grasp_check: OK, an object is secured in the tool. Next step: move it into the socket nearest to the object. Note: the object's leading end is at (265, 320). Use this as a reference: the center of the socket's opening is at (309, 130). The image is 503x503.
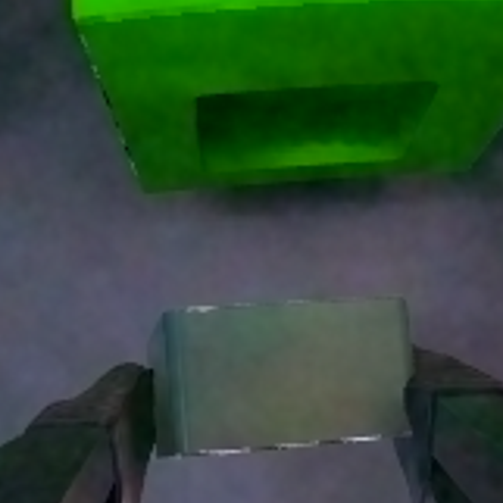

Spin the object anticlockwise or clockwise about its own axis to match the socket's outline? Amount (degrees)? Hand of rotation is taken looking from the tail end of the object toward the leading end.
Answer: Anticlockwise, 11°

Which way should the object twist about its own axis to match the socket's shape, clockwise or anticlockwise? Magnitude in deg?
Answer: Anticlockwise, 11°

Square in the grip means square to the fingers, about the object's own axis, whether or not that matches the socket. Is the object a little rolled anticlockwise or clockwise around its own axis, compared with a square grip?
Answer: Clockwise

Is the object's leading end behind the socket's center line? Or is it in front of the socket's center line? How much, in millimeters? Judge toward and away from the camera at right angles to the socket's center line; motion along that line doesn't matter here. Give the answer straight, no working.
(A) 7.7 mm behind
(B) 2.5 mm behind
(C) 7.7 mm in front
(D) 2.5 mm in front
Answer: B

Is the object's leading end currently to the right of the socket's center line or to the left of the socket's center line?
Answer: Left

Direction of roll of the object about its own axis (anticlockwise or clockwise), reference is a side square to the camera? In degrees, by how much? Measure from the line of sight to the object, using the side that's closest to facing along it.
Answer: Clockwise, 13°
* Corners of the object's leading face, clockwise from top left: (163, 307), (410, 293), (341, 330), (144, 343)
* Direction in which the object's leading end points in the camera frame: [-0.09, -0.99, 0.08]
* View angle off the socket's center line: 70°

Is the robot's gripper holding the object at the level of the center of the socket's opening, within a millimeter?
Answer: No
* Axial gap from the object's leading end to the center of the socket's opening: 31.4 mm
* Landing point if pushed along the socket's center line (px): (248, 141)
